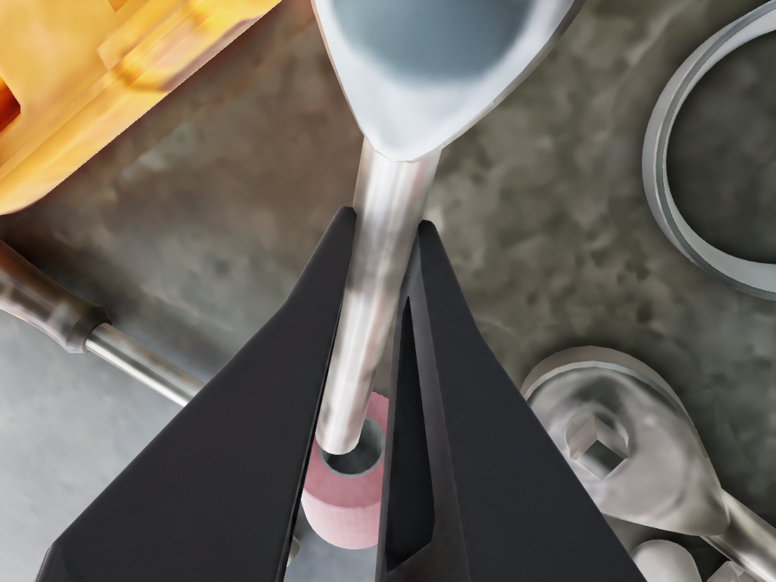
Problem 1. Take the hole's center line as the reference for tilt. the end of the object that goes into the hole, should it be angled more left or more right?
right
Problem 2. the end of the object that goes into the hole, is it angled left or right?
left
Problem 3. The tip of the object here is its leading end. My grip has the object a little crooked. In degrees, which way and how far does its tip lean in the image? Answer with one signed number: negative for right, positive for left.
11°
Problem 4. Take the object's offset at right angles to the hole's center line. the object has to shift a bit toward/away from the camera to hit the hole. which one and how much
toward, 1.0 mm
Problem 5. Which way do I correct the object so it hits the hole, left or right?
right
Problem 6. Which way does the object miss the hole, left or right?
left
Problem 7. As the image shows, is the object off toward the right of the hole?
No
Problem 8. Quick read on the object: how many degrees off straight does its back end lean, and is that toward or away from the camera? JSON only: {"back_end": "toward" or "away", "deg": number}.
{"back_end": "away", "deg": 5}
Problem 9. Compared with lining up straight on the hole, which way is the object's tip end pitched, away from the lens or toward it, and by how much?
Toward the lens, 5°
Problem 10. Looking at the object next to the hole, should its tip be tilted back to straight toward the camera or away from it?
Its tip should be tilted back away from the camera.
